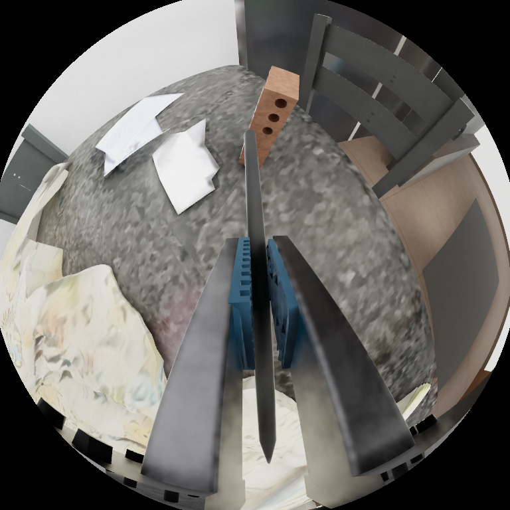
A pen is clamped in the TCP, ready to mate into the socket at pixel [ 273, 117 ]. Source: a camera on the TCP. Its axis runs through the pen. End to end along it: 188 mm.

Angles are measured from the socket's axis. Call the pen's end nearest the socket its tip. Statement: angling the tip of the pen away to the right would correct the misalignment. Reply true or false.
true
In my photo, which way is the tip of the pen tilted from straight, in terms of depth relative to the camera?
Away from the camera
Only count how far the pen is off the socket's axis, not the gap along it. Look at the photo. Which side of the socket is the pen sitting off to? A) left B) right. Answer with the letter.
A
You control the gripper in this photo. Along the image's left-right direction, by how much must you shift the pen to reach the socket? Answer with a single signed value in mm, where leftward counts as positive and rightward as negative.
-14.2 mm
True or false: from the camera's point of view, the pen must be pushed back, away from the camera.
True
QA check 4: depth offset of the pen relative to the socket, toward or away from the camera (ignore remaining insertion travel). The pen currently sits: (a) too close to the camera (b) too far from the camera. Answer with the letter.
a
